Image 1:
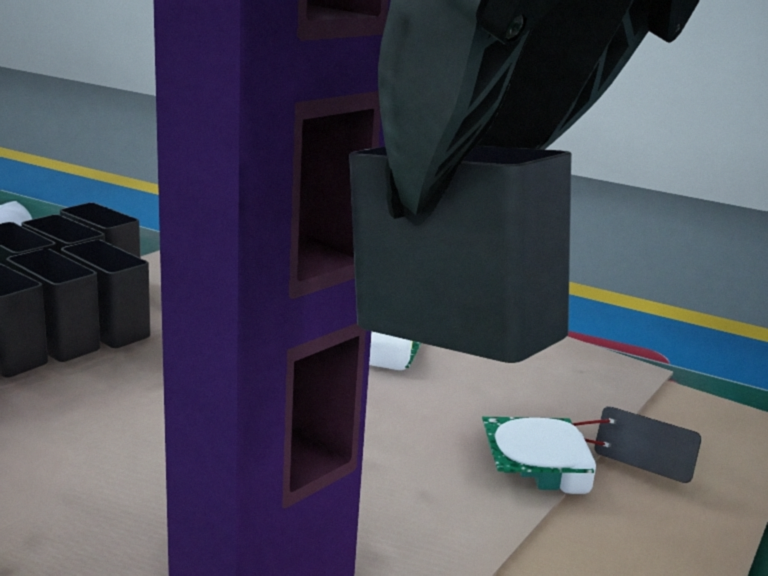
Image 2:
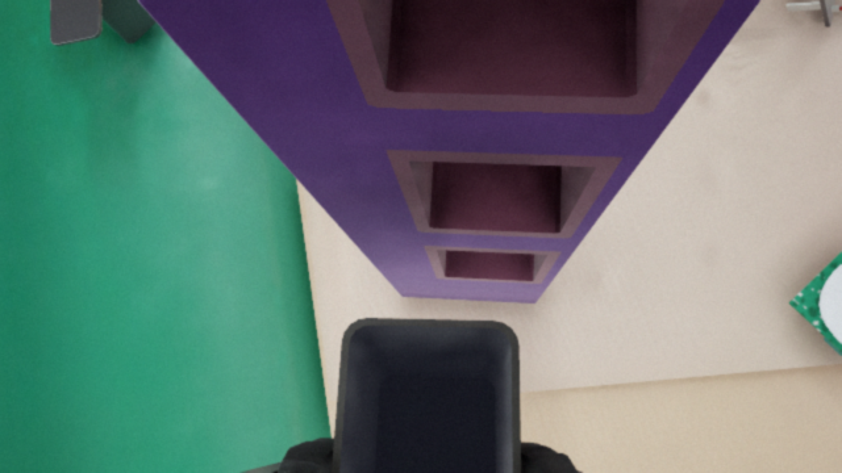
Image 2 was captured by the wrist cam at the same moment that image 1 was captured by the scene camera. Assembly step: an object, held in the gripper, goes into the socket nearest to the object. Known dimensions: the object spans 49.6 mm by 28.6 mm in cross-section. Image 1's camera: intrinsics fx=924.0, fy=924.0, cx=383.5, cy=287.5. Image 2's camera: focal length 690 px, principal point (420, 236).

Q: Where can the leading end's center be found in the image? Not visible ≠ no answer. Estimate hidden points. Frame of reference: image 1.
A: (381, 233)
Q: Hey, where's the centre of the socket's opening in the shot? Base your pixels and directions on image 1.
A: (335, 195)
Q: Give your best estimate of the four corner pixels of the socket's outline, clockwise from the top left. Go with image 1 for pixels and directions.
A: (302, 119), (374, 108), (364, 260), (296, 282)
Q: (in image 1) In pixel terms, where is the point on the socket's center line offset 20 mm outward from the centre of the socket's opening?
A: (382, 211)
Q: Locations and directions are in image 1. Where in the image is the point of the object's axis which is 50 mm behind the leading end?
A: (530, 254)
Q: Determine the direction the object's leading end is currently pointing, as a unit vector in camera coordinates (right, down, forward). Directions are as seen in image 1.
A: [-0.76, -0.15, 0.63]
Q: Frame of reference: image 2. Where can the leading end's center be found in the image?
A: (434, 350)
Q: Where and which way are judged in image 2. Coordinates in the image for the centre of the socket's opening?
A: (497, 203)
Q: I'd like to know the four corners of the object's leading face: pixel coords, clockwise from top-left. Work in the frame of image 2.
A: (348, 317), (513, 320), (496, 374), (380, 371)
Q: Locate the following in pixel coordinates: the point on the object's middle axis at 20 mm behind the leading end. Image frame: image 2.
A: (431, 457)
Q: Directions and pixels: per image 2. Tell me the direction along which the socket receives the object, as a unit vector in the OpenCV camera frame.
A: [0.06, -0.98, 0.20]
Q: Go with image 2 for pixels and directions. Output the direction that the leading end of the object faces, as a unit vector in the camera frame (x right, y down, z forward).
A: [0.03, -0.93, 0.36]
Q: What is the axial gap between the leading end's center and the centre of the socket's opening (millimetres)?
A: 29.8 mm
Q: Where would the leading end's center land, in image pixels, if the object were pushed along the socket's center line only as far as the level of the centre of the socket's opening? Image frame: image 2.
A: (443, 203)
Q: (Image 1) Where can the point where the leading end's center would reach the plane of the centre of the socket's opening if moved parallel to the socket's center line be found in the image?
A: (310, 206)
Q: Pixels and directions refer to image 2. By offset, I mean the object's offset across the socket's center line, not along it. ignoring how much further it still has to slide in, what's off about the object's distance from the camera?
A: it's too far
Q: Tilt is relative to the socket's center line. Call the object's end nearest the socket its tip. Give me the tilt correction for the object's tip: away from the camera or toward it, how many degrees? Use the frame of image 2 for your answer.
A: Toward the camera, 9.4°
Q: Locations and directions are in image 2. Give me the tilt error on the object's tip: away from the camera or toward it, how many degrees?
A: Away from the camera, 9.4°
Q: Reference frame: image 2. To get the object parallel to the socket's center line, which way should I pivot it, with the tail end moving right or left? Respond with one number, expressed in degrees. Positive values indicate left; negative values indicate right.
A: 2.0
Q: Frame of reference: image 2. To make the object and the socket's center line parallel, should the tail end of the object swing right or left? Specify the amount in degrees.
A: left, 2.0 deg
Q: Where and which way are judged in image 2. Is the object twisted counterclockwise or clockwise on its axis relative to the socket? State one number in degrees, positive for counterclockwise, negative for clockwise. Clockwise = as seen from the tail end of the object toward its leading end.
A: -1.4
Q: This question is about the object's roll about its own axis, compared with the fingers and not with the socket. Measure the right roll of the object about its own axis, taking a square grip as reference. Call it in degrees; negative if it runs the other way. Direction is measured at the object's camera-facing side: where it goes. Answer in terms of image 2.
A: -0.9
